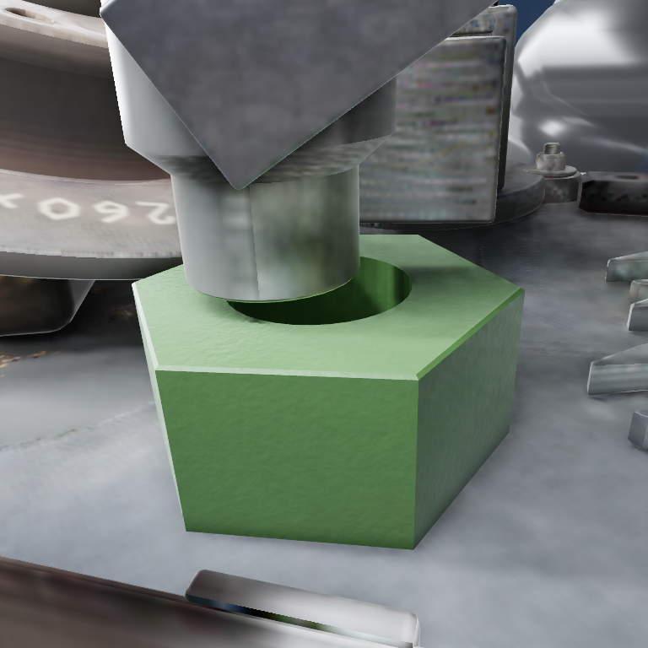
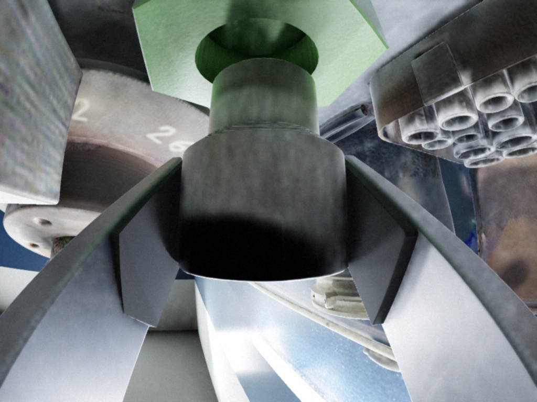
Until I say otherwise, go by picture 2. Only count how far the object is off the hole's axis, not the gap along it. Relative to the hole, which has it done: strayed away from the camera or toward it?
away

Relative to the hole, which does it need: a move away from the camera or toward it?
toward

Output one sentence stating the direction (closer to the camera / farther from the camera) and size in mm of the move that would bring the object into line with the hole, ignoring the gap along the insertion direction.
Move it 10 mm closer to the camera.

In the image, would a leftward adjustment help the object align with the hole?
Yes
